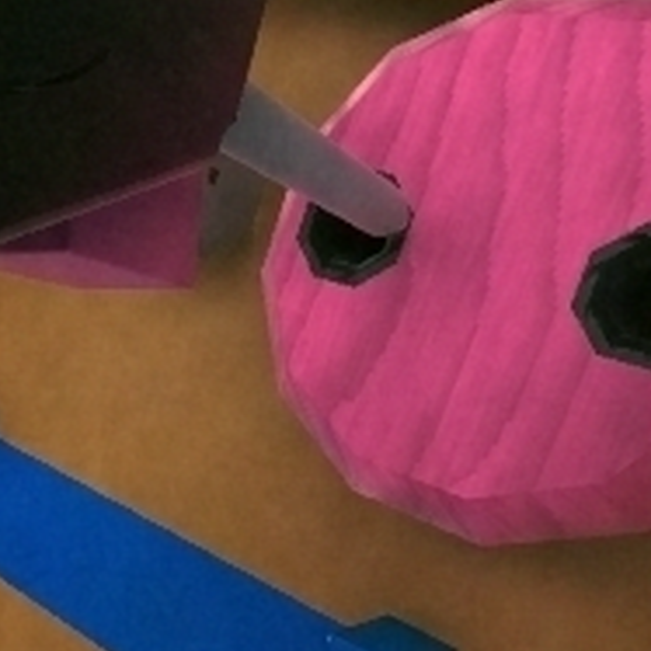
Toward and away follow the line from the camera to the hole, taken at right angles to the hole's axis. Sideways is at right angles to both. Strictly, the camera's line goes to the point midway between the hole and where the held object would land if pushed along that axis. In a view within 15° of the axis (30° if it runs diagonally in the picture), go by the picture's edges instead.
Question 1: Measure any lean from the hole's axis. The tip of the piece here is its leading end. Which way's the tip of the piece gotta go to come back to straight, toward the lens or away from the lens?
Toward
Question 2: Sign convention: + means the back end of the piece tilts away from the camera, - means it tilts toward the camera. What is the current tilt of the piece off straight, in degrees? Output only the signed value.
-4
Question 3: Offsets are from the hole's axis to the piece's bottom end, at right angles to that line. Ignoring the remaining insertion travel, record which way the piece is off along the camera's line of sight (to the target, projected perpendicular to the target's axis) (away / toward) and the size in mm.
Toward, 4.5 mm
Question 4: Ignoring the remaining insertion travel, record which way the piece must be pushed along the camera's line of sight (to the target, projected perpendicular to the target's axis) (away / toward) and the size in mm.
Away, 4.5 mm
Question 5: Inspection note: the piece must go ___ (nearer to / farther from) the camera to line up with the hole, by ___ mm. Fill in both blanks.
Farther from, 4.5 mm
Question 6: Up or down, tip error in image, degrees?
Down 2°
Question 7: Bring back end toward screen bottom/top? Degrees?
Toward screen bottom, 2°
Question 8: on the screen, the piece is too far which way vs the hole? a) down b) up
b
